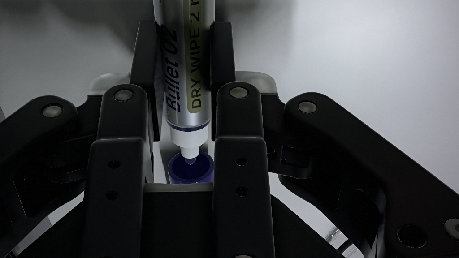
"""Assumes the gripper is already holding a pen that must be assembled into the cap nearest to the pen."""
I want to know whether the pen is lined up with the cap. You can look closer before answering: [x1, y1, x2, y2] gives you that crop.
[130, 90, 250, 210]
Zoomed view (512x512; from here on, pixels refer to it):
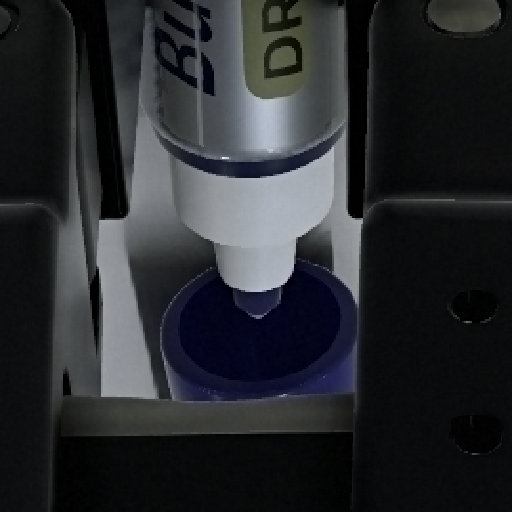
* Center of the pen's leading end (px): (258, 319)
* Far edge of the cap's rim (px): (251, 266)
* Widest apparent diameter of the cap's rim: 164 px
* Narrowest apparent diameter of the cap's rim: 115 px
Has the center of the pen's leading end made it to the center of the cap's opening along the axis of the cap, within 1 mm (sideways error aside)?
Yes
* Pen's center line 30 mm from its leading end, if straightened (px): (223, 72)
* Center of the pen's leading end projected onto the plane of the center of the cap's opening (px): (259, 325)
